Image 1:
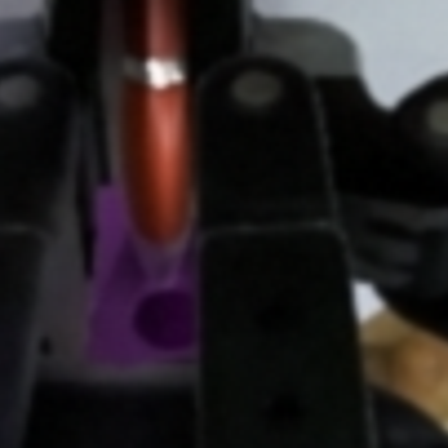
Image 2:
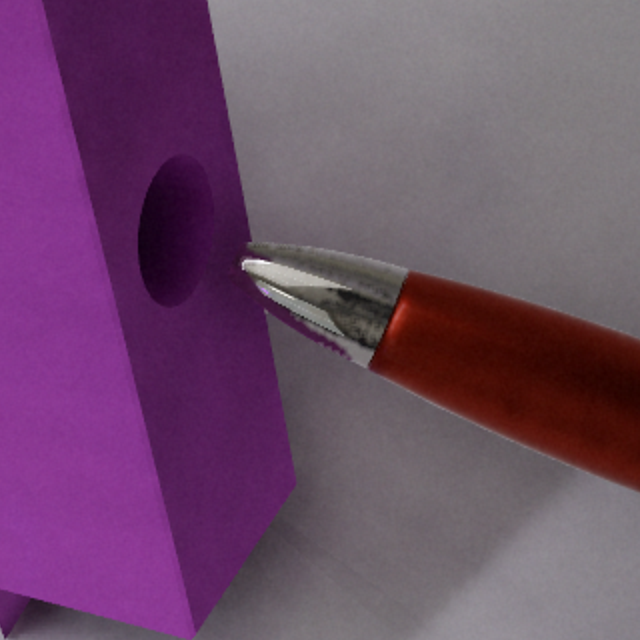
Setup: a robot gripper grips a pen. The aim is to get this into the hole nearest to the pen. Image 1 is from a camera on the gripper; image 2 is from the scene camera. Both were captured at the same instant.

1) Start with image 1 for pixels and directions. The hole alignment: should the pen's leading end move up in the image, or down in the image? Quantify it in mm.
Down, 6.3 mm
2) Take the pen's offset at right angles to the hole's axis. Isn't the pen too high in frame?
Yes
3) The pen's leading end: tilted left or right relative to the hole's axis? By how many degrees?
Right, 1°
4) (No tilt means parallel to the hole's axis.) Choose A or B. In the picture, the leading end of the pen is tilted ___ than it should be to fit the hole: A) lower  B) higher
A
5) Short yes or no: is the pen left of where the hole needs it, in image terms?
Yes
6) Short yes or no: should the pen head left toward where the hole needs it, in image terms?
No
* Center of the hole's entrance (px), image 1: (171, 311)
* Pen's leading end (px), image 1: (161, 275)
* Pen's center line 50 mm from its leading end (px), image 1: (160, 70)
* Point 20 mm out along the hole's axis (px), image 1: (174, 298)
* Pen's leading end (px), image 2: (233, 260)
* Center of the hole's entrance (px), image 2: (177, 231)
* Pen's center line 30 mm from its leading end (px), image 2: (542, 380)
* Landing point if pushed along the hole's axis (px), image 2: (206, 256)
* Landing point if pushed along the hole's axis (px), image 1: (161, 277)
